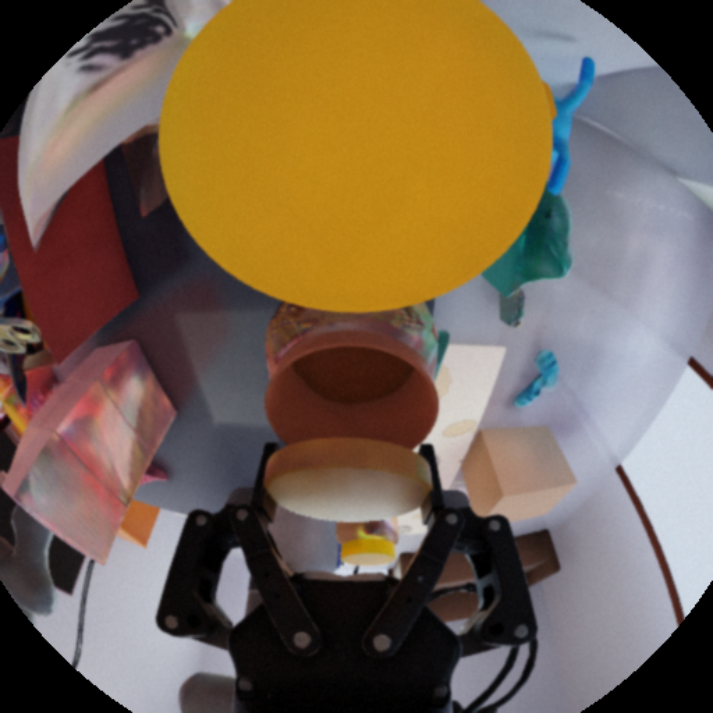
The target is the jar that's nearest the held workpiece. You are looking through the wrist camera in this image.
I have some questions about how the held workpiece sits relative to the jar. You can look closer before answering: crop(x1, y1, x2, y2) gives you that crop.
crop(230, 280, 560, 610)
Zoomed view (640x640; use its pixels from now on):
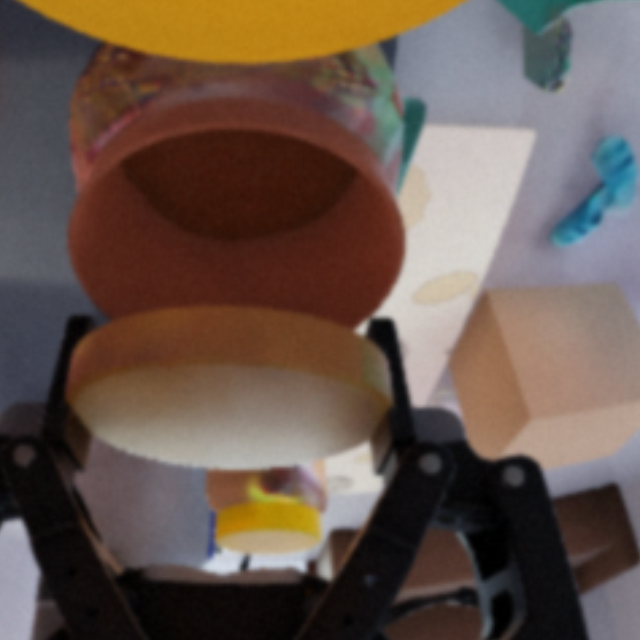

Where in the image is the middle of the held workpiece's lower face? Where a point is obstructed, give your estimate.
(229, 386)

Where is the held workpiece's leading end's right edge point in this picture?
(384, 385)

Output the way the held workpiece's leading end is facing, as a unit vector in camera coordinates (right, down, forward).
[0.01, -0.67, 0.74]

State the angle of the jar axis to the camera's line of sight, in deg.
47

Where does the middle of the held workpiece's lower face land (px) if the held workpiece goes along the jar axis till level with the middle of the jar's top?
(230, 357)

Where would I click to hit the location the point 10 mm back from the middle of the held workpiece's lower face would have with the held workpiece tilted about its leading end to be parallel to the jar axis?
(228, 421)

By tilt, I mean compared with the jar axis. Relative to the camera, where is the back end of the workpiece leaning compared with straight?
Away from the camera

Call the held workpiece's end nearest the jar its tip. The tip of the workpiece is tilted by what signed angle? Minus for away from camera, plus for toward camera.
+8°

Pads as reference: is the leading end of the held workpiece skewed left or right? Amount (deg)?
0°

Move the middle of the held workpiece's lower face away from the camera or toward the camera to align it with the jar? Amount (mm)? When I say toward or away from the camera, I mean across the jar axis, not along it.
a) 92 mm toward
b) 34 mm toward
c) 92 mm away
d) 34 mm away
b
